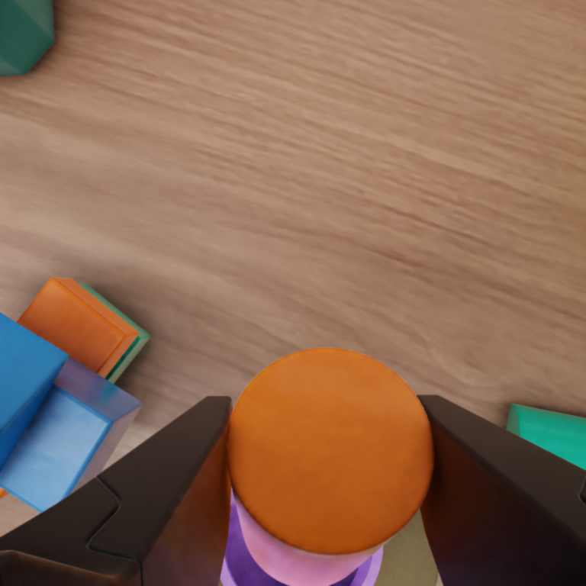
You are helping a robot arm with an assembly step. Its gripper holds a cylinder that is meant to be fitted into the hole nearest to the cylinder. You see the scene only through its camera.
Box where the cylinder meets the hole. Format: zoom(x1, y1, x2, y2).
zoom(170, 326, 430, 586)
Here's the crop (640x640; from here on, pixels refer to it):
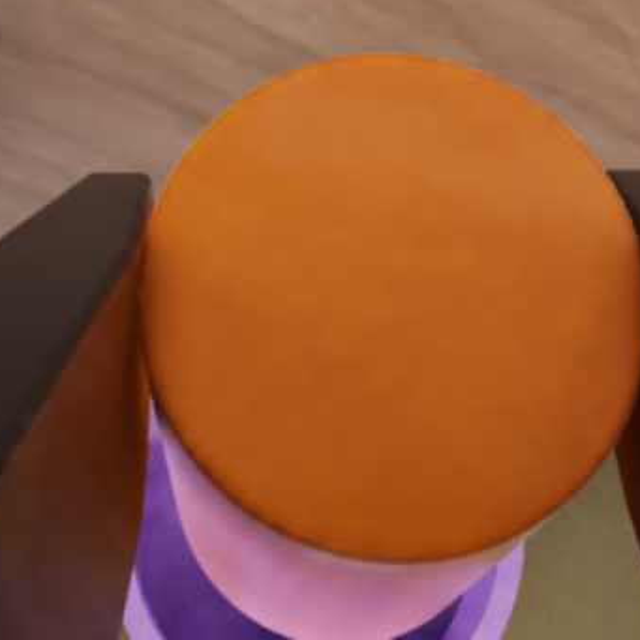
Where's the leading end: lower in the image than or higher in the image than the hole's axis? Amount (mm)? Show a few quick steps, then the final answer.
Leading end at (338, 467), hole at (316, 523)
Gap along the axis ≈ 5.7 mm
Pushed straight in, it lands at (333, 471)
Its miss has a component of 51.9 px toward the top of the picture
Scale that way ≈ 11.67 px/mm
Offset = 51.9 / 11.67 = 4.4 mm
=> 4.4 mm higher
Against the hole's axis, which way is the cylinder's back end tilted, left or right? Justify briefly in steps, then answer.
Leading end at (338, 467)
50 mm back along its center line: (381, 330)
If it were straight, that would be at (415, 422)
The difference has a component of 31.4 px left
At about 16.38 px/mm, that's 31.4 / 16.38 = 1.9 mm
Its back end leans asin(1.9 / 50) = 2° that way, so its leading end points right
=> Left
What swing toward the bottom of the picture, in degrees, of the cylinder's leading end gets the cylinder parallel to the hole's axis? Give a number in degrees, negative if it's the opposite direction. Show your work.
Leading end at (338, 467)
50 mm back along its center line: (381, 330)
If it were straight, that would be at (415, 422)
The difference has a component of 92.7 px toward the top of the picture
At about 17.02 px/mm, that's 92.7 / 17.02 = 5.4 mm
Its back end leans asin(5.4 / 50) = 6° that way, so its leading end points toward the bottom of the picture
=> -6
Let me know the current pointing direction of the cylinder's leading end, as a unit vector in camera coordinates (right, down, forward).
[-0.03, 0.46, 0.89]
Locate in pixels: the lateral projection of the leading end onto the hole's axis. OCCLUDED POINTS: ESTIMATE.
(322, 521)
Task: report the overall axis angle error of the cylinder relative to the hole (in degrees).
7
